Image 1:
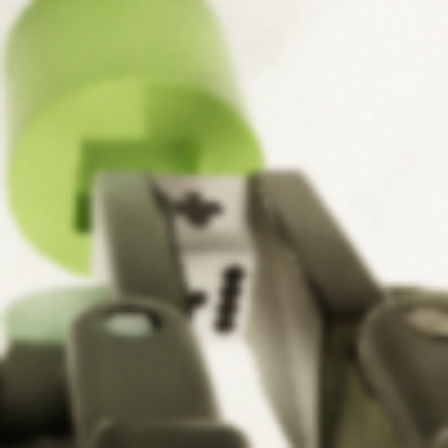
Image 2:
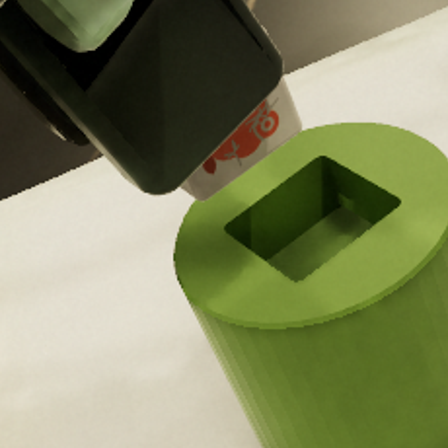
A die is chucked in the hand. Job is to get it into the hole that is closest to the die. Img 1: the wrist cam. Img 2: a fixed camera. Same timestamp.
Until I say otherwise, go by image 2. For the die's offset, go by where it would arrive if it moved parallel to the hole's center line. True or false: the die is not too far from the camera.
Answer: False

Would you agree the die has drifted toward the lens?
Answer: No

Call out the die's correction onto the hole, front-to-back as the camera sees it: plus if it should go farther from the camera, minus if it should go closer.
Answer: -1.3 mm

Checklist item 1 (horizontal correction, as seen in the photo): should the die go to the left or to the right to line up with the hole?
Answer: Right

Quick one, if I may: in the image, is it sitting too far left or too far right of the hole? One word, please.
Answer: left

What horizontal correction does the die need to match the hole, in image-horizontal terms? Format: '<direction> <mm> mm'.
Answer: right 6.8 mm
